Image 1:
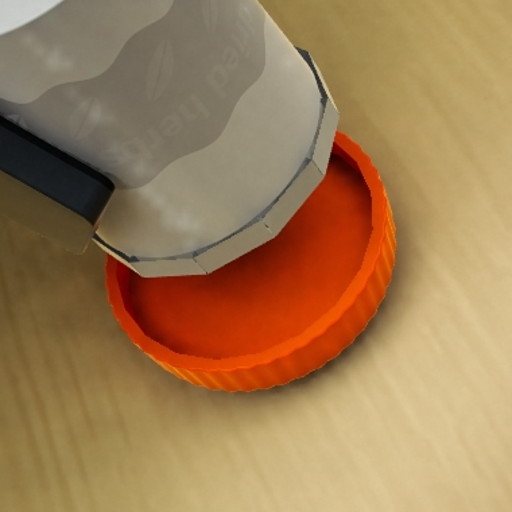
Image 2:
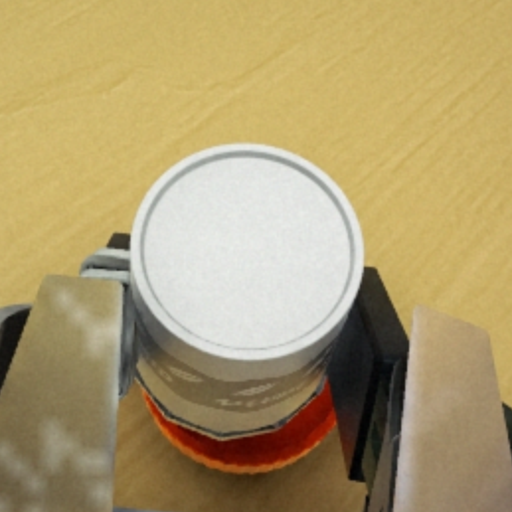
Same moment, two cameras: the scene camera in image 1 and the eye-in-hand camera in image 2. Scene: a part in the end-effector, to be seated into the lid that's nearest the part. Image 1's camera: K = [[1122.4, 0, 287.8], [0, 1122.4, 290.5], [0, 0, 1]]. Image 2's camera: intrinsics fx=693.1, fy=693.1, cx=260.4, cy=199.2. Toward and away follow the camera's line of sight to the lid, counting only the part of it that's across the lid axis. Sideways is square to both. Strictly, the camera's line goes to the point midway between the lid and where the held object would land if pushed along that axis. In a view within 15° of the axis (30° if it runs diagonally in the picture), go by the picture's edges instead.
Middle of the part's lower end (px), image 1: (211, 159)
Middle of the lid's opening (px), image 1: (240, 235)
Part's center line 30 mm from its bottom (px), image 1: (109, 34)
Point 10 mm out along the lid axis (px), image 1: (219, 204)
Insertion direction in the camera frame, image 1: [0.32, 0.48, 0.82]
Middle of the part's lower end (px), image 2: (231, 331)
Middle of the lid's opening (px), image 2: (247, 353)
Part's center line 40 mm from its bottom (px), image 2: (244, 264)
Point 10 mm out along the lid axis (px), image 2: (251, 336)
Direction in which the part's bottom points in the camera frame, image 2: [-0.09, 0.45, 0.89]
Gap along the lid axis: 15.4 mm
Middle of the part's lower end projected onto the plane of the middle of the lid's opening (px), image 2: (227, 358)
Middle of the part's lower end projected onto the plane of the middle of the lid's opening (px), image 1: (244, 210)

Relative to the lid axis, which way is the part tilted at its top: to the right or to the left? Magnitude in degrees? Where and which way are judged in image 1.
Left, 5 deg

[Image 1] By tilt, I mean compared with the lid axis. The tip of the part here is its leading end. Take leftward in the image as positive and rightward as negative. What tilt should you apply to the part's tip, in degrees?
5°

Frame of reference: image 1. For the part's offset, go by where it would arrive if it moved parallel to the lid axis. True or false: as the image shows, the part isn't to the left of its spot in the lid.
True

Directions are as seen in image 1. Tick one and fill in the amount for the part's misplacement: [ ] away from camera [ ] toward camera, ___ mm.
Away from camera, 4.1 mm

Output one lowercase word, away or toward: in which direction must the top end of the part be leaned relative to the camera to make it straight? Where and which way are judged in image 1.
toward

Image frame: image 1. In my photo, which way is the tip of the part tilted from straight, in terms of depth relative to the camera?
Toward the camera

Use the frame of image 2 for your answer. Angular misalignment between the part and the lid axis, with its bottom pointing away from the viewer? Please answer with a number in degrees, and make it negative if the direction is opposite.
8

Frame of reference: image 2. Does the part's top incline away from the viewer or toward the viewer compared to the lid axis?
Toward
